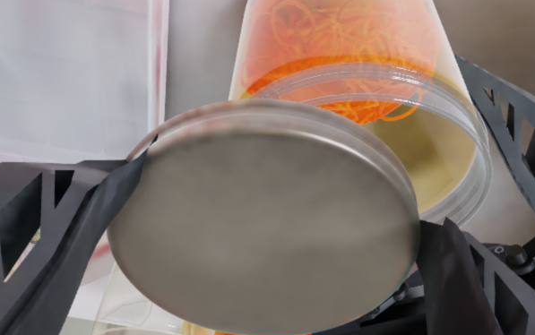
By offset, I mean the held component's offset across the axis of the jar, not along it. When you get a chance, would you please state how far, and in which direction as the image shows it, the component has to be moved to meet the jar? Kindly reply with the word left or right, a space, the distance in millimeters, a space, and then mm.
right 24.6 mm

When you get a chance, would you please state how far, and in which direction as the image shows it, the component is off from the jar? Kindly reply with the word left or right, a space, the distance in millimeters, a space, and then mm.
left 24.6 mm

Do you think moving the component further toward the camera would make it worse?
Yes

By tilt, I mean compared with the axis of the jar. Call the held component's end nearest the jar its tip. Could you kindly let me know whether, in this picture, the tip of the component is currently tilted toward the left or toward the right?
The tip is tilted toward the left.

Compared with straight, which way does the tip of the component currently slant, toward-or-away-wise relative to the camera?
Away from the camera
